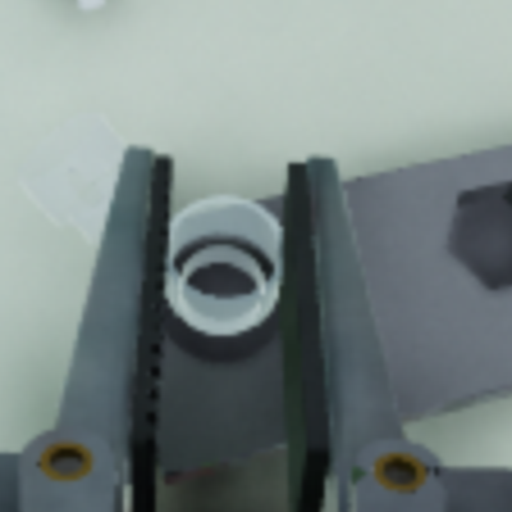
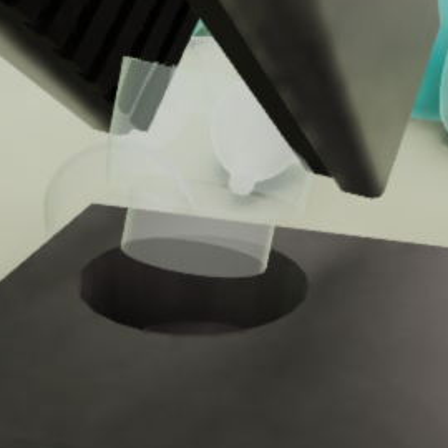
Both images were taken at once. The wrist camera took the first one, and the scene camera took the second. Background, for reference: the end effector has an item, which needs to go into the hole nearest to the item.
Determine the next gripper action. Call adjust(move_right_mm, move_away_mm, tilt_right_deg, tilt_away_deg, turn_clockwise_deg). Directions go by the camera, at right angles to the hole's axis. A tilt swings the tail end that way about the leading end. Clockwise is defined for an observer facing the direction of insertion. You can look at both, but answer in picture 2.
adjust(0.3, 0.1, -8, -11, 0)
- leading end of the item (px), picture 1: [220, 298]
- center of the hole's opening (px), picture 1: [221, 300]
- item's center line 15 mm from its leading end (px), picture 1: [224, 258]
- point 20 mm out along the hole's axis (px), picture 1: [223, 273]
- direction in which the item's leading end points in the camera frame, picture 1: [-0.15, 0.42, 0.89]
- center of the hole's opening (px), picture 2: [196, 278]
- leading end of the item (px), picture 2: [194, 256]
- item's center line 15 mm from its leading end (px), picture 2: [223, 107]
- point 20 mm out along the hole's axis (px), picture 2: [207, 83]
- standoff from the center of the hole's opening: 2.5 mm
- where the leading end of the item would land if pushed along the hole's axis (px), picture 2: [193, 279]
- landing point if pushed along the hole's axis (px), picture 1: [220, 301]

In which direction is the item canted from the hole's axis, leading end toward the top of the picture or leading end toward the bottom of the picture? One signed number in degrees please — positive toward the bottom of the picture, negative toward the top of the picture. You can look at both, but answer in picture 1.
13
